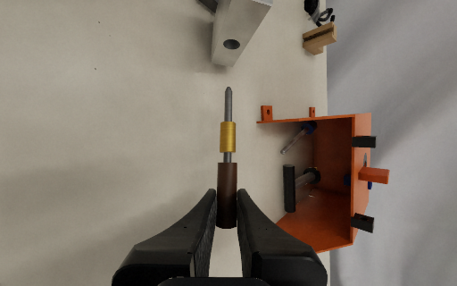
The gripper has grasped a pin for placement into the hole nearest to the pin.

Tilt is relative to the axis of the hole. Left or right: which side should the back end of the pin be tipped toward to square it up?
Left
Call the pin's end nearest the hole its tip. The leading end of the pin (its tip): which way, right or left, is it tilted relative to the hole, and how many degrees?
Left, 2.9°
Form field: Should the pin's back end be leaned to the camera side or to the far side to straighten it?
The back end should be leaned 8.2° to the far side.
